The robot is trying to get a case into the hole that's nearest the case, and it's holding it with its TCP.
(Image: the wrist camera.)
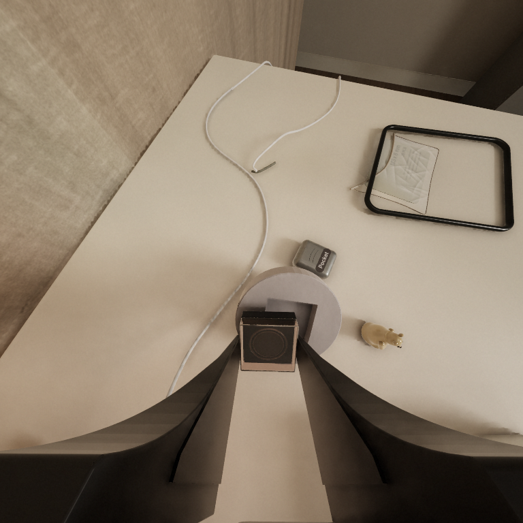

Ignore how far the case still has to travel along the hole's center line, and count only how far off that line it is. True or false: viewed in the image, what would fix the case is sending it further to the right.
True

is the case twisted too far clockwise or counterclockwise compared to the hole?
counterclockwise

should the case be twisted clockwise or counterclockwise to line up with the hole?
clockwise

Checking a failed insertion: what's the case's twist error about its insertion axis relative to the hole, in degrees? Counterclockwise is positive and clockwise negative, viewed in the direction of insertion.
8°
